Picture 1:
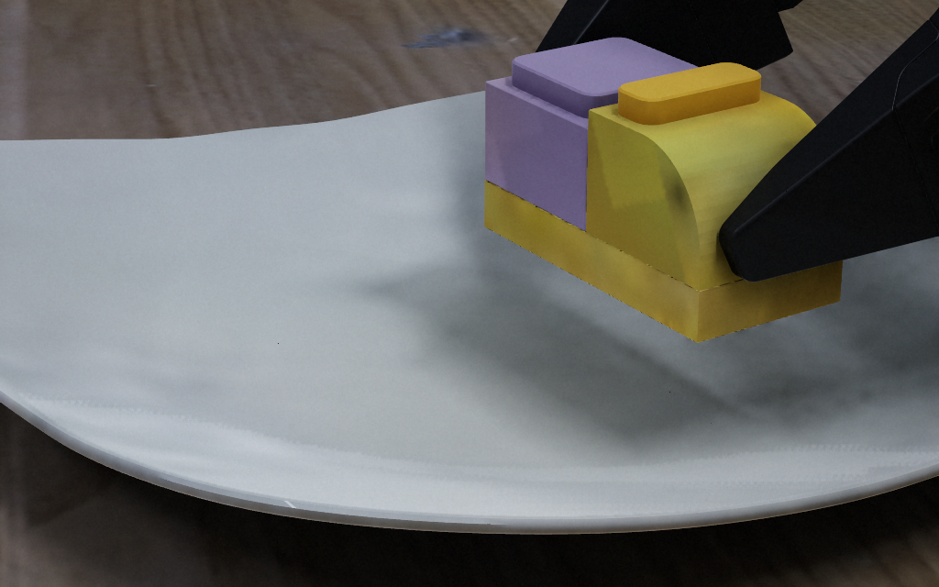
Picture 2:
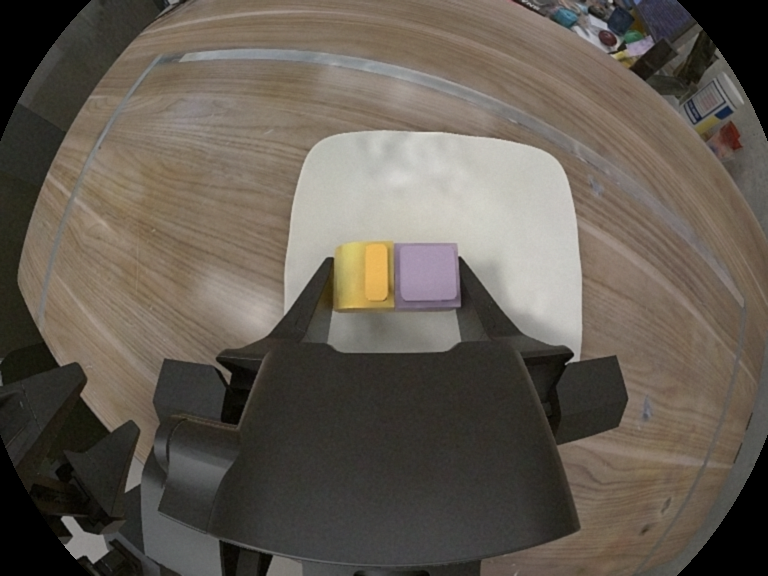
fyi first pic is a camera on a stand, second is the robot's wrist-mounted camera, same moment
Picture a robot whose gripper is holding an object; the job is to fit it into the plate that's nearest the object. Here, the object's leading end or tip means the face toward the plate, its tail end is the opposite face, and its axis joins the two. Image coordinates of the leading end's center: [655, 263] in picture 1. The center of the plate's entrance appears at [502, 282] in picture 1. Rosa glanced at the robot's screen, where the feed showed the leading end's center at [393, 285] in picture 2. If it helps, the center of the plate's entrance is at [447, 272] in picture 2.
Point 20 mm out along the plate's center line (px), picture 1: [508, 183]
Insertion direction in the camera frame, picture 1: [-0.05, 0.94, 0.34]
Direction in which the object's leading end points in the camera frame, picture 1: [0.00, 0.92, 0.39]
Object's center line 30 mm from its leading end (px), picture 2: [394, 274]
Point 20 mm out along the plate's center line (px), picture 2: [454, 267]
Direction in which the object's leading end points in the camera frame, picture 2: [0.03, 0.16, 0.99]
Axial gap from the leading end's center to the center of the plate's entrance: 13.7 mm
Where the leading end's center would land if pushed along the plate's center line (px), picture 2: [393, 287]
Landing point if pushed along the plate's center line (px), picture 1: [649, 333]
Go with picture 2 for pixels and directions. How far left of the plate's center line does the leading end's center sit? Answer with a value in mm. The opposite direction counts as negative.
34.7
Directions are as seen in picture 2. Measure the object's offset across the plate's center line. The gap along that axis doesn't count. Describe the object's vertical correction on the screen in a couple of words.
Move it up
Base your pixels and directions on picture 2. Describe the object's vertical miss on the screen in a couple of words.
Too far down
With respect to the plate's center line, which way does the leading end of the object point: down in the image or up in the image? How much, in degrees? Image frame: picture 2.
Down, 4°
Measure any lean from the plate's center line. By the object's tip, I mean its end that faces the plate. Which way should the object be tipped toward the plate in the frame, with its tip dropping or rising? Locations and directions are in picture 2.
rising
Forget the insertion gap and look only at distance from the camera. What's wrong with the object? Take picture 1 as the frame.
Too close to the camera.
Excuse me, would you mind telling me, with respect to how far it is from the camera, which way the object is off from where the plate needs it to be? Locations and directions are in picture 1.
Too near the camera
